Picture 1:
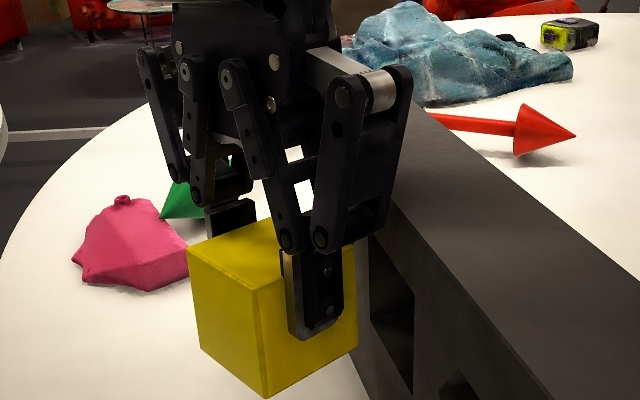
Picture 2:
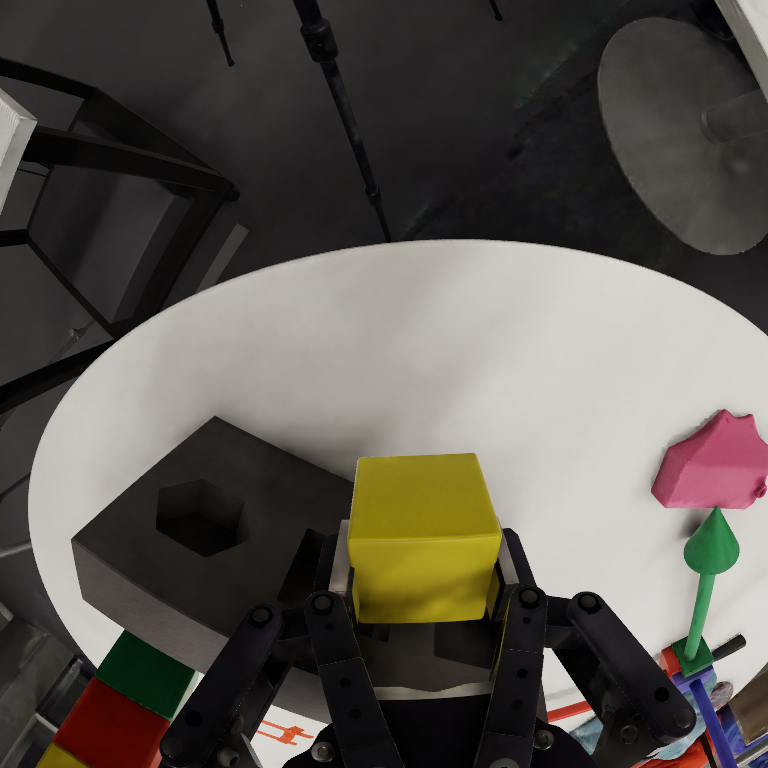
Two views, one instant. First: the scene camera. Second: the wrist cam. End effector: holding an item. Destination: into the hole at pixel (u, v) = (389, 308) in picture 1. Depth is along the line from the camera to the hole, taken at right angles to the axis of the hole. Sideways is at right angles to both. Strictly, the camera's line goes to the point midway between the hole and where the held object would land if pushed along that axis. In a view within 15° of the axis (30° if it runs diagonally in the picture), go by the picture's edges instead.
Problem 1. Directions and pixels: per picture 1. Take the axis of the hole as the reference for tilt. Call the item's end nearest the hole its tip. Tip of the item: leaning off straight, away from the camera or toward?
Away
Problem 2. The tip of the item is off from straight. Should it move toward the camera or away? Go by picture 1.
toward
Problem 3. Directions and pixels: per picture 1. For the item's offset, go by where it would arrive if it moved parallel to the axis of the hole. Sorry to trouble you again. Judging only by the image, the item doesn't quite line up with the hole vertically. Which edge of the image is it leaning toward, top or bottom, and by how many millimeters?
Top, 18.9 mm
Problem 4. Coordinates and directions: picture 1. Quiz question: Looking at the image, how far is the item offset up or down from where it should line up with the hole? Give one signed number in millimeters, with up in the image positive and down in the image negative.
+18.9 mm
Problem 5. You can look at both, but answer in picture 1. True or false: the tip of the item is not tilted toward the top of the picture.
False
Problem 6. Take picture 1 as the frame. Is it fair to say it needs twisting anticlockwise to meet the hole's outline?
No
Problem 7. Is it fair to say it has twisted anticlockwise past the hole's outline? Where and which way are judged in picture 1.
Yes
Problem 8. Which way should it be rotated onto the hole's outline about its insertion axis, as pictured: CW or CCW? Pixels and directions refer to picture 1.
CW
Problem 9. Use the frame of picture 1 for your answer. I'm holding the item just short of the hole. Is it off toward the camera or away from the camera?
It's off away from the camera.
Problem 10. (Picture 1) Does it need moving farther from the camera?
No.
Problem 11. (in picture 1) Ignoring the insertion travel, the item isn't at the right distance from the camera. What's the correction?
Bring it closer to the camera.
